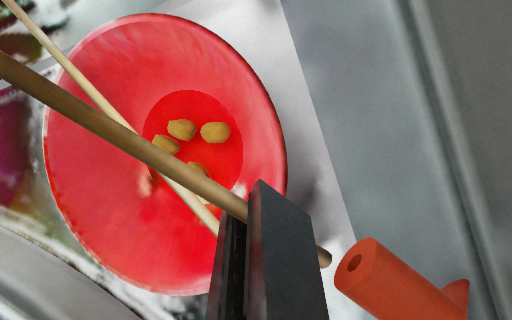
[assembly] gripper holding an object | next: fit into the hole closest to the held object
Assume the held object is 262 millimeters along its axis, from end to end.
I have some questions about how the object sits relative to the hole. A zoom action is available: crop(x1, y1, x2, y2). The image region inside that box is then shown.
crop(300, 220, 400, 320)
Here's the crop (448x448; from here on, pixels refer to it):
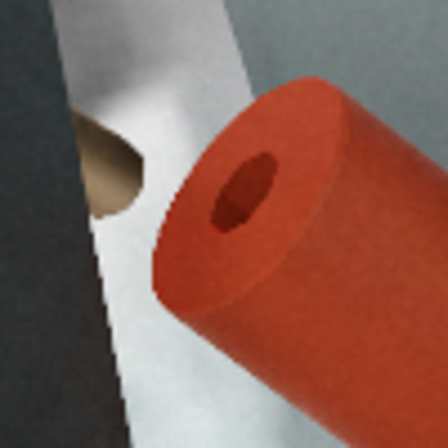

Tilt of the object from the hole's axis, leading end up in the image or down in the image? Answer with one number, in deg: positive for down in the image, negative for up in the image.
-4

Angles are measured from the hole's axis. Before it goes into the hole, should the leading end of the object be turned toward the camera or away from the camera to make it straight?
toward

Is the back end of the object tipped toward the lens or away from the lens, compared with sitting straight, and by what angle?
Toward the lens, 17°

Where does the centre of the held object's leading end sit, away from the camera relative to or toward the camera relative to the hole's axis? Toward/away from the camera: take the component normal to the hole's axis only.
away

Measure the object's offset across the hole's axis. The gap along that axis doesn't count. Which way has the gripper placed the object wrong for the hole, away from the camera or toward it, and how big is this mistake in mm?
Away from the camera, 3.6 mm.
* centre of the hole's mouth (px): (243, 192)
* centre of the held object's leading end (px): (123, 186)
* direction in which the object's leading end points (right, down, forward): [0.74, 0.50, 0.46]
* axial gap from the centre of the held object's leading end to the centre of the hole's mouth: 6.8 mm
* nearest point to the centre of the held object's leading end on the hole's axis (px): (178, 142)
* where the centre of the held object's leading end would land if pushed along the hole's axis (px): (188, 235)
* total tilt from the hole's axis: 18°
